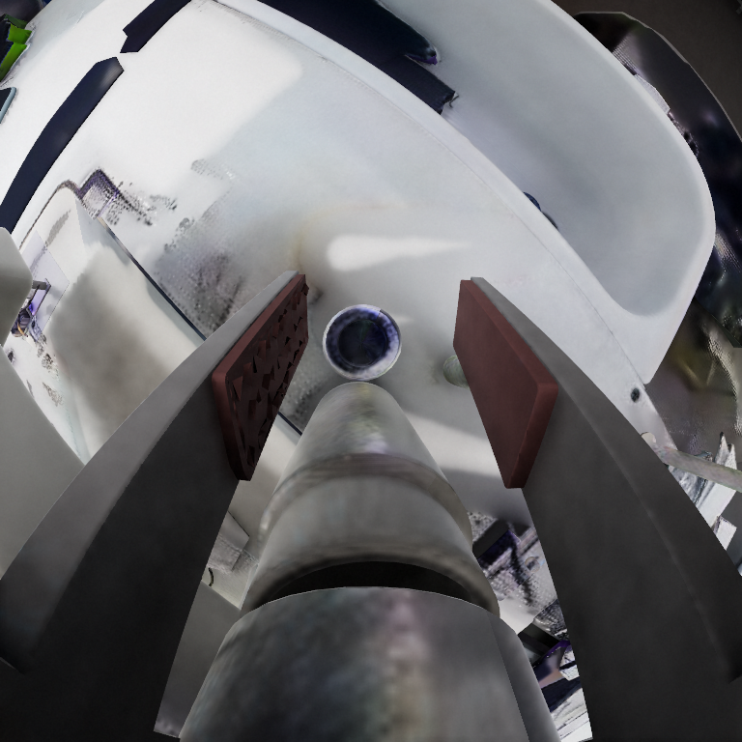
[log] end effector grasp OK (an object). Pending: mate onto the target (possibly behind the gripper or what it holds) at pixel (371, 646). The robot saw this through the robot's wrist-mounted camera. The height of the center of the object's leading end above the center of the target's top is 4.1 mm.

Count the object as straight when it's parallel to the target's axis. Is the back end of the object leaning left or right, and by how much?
Left, 4°
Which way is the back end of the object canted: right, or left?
It's canted left.
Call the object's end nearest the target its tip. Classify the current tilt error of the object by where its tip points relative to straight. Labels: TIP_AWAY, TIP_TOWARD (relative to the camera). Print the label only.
TIP_TOWARD
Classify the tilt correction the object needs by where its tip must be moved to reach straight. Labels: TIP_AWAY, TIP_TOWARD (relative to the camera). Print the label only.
TIP_AWAY
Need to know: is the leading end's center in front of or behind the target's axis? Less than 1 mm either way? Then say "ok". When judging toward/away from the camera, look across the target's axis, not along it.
Behind
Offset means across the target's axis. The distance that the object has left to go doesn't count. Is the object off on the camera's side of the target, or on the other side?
the other side
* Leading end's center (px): (372, 687)
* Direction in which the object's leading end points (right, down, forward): [0.02, -0.13, 0.99]
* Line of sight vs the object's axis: 57 degrees
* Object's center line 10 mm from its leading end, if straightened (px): (375, 725)
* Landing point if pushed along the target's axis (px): (371, 673)
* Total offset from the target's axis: 10.0 mm
